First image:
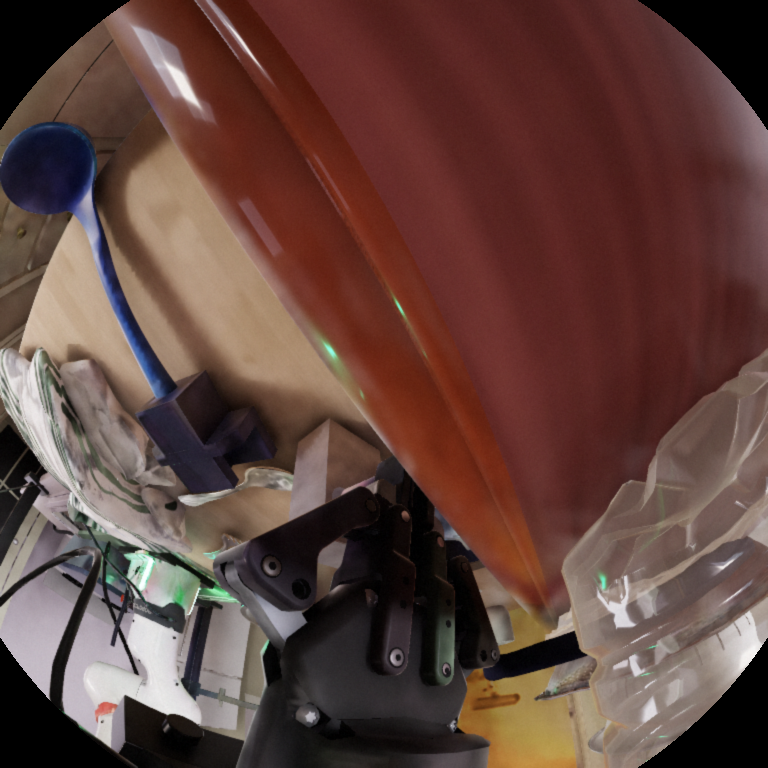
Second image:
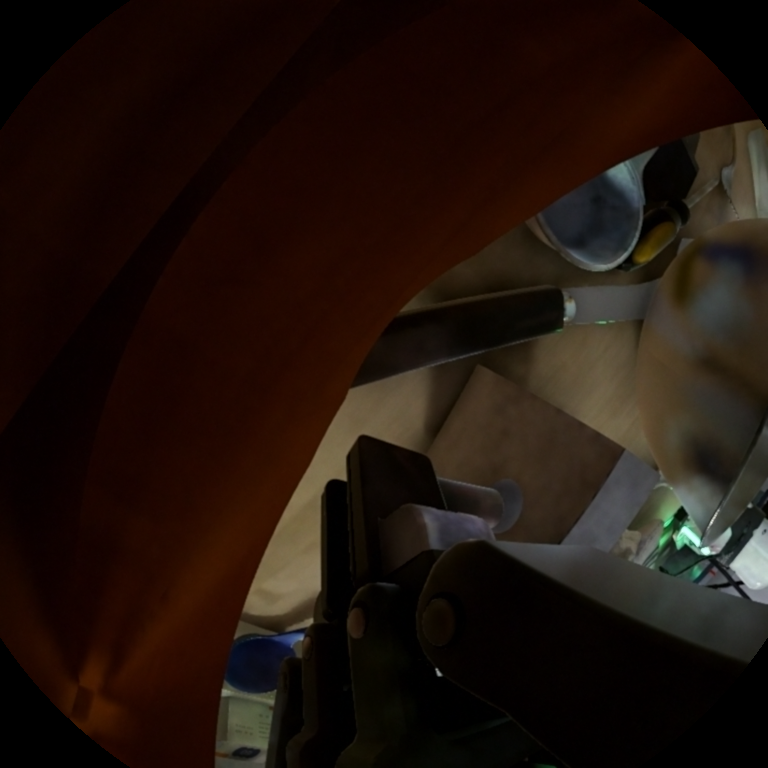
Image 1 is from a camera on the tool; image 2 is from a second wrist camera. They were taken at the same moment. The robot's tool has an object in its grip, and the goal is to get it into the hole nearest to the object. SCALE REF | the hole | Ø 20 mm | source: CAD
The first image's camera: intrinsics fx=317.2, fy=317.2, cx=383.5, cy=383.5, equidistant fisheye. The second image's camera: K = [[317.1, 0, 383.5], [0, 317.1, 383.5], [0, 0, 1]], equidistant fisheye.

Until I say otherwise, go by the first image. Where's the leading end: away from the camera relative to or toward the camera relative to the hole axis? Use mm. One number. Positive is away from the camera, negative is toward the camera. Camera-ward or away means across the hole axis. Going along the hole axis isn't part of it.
-2.3

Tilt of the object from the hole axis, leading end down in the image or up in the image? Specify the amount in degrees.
5 deg up

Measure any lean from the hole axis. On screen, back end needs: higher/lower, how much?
Higher, 5°

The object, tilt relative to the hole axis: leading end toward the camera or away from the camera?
Away

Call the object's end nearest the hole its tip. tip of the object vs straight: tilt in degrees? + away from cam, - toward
+6°
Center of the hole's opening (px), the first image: (344, 501)
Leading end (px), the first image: (349, 499)
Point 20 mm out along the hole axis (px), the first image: (367, 489)
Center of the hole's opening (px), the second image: (500, 505)
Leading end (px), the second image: (488, 509)
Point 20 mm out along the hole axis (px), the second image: (459, 494)
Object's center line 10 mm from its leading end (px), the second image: (468, 506)
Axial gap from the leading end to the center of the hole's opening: 6.3 mm
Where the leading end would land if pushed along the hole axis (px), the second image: (501, 512)
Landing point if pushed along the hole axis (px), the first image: (342, 503)

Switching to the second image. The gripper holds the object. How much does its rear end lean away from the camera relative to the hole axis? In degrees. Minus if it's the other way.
-6
